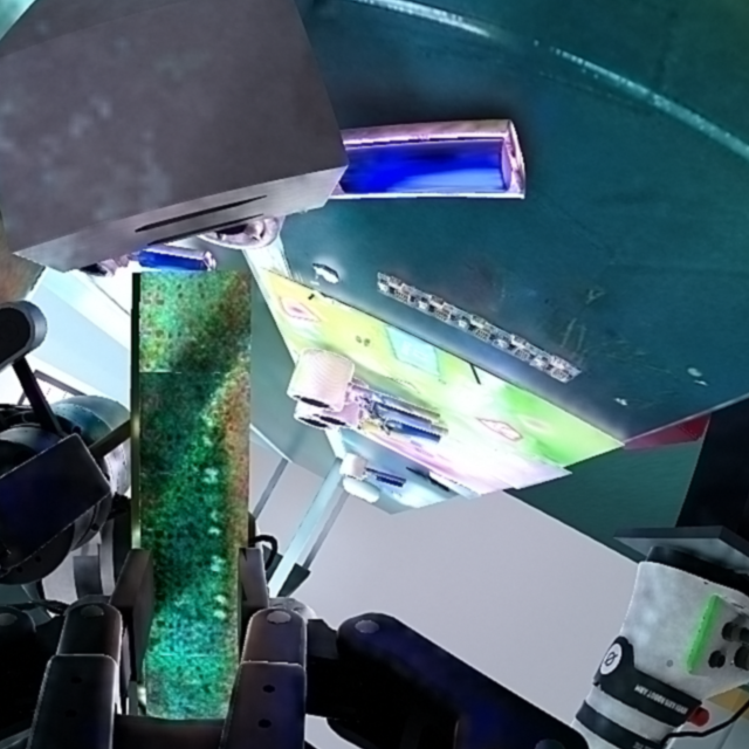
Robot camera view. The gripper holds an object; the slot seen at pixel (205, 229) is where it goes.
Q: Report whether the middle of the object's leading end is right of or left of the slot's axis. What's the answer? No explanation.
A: Left
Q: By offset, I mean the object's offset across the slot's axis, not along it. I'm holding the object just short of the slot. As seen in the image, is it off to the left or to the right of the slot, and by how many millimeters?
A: To the left, 6.8 mm
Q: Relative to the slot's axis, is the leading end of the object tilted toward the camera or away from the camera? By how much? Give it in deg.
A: Away, 3°
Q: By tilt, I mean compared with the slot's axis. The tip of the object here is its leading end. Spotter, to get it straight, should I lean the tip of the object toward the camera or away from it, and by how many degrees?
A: Toward the camera, 3°
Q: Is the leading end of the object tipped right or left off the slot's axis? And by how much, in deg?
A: Right, 14°
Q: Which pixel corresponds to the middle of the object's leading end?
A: x=191, y=271
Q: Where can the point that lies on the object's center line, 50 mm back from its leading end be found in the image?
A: x=189, y=449
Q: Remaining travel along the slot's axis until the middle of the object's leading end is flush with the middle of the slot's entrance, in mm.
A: 11.4 mm
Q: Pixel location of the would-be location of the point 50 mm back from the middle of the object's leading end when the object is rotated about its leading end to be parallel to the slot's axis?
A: x=233, y=443
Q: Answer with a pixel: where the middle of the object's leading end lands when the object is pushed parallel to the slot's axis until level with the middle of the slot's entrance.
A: x=181, y=233
